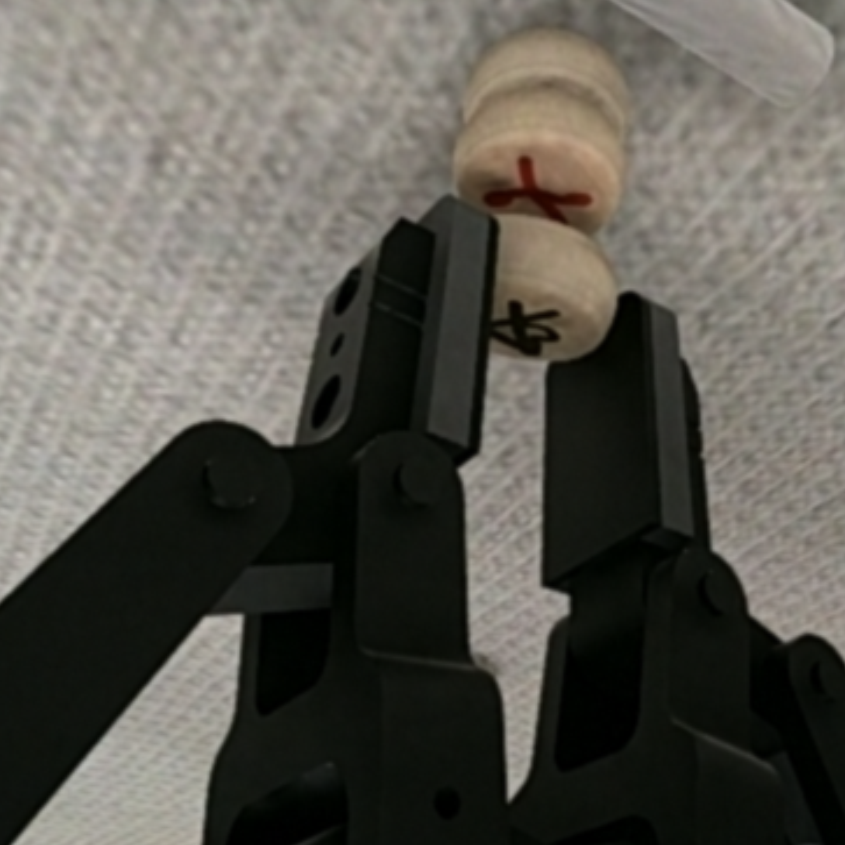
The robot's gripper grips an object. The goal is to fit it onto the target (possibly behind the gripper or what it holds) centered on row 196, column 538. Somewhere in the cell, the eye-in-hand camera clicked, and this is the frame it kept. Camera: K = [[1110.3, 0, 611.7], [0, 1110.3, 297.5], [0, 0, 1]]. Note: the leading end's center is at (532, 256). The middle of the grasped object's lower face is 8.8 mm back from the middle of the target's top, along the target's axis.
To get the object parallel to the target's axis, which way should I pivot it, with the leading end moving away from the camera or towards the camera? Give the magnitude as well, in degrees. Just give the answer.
Away, 11 degrees
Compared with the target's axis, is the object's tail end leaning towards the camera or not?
No
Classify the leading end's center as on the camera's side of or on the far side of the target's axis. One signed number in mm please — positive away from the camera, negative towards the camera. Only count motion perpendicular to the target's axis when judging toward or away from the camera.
3.1
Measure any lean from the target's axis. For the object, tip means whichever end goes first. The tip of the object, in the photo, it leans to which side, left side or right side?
right
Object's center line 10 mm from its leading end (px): (519, 318)
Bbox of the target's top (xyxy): [457, 135, 619, 251]
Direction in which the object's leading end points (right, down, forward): [0.14, -0.87, 0.48]
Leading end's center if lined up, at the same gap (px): (535, 241)
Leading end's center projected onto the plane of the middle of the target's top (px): (535, 211)
